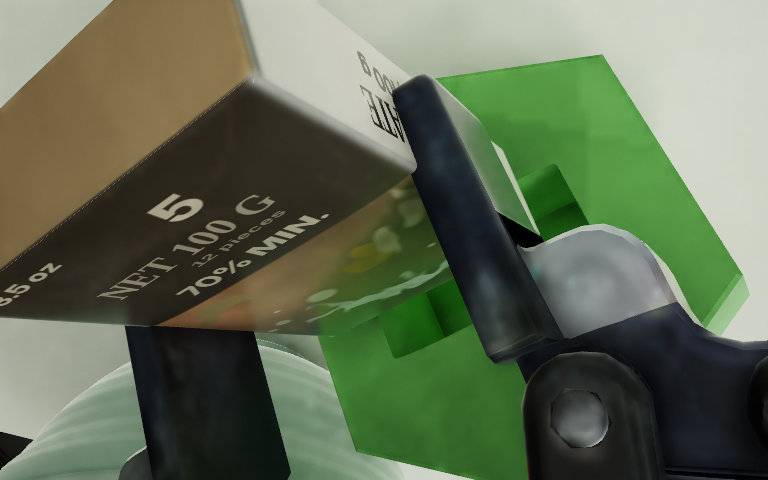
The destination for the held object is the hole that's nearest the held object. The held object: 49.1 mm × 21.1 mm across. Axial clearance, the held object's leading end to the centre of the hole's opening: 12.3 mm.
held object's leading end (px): x=413, y=245
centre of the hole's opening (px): x=470, y=264
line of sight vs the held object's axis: 30°
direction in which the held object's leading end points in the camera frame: [0.52, 0.16, 0.84]
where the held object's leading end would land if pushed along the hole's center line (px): x=440, y=253
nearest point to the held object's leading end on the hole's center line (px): x=444, y=257
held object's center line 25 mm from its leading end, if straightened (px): x=340, y=225
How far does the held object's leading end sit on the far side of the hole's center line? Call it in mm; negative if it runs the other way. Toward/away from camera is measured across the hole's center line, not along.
7.6
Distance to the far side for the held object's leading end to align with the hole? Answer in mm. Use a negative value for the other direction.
-7.6
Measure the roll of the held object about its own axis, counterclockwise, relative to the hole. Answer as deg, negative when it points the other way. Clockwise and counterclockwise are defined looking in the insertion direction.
-3
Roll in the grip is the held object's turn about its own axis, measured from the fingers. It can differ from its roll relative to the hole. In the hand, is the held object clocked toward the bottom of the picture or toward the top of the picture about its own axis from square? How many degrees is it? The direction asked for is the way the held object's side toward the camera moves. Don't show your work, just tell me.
2° down
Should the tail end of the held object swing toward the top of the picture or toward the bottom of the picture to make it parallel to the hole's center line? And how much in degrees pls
1° down
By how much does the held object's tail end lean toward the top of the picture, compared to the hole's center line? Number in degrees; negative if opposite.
1
